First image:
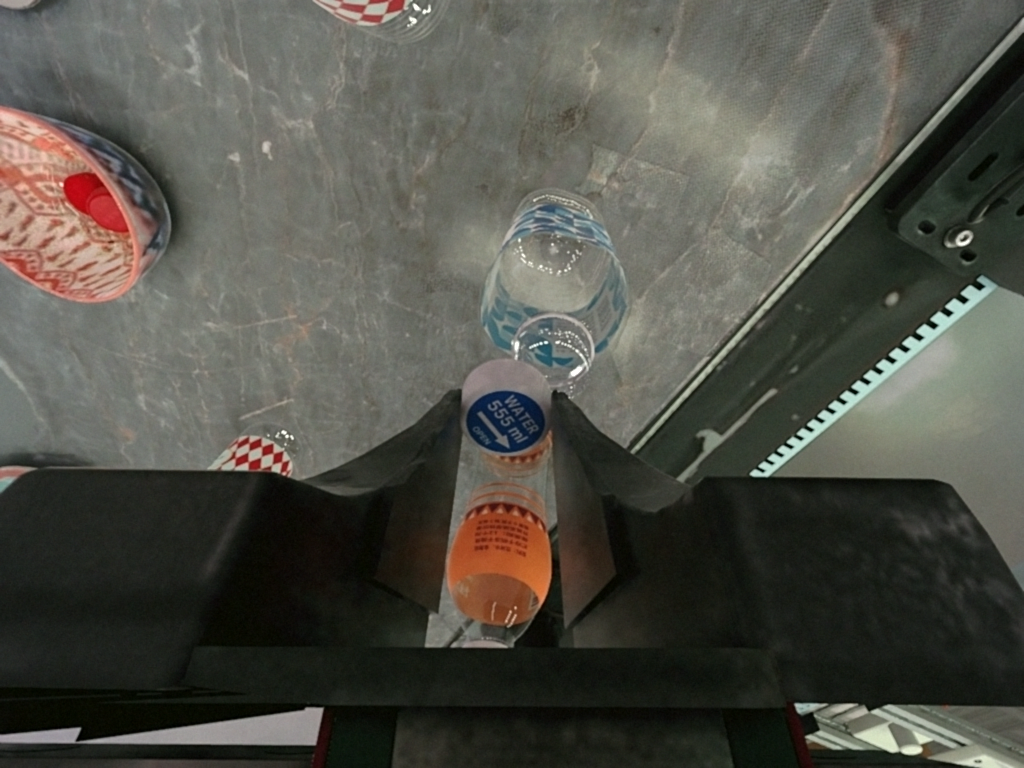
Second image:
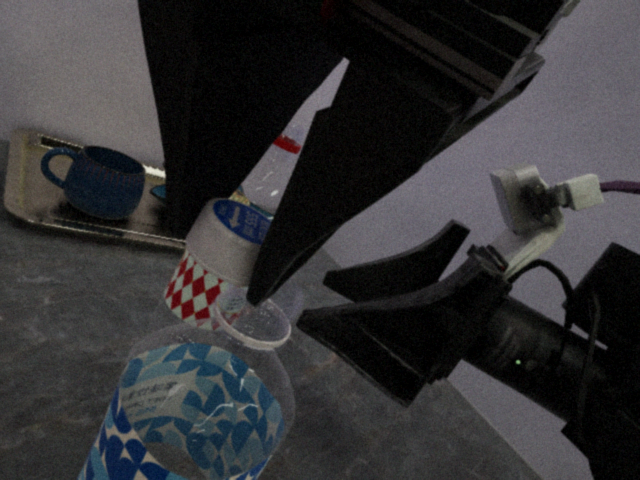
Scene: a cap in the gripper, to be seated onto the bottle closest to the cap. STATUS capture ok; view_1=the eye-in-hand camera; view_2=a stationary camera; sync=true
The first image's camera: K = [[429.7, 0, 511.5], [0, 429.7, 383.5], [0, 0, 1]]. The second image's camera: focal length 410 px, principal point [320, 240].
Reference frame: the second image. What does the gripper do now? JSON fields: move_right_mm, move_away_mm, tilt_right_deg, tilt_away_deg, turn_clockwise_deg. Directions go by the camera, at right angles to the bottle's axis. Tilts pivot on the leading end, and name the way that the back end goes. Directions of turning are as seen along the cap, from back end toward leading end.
{"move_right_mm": 17.5, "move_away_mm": 2.5, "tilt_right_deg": -4, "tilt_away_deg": 2, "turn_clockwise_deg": 0}
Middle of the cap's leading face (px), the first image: [506, 396]
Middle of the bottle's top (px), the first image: [552, 372]
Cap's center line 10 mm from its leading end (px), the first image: [505, 414]
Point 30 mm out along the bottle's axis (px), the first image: [551, 427]
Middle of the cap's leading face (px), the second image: [228, 256]
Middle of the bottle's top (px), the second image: [272, 281]
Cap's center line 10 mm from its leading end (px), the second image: [241, 233]
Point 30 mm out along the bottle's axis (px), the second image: [311, 209]
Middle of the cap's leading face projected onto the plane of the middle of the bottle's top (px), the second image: [225, 262]
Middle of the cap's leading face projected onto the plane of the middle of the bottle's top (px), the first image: [507, 393]
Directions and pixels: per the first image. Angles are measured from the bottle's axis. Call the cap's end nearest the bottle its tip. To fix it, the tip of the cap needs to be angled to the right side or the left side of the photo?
It needs to be angled to the right side.
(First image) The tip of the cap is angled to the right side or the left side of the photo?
It is angled to the left side.
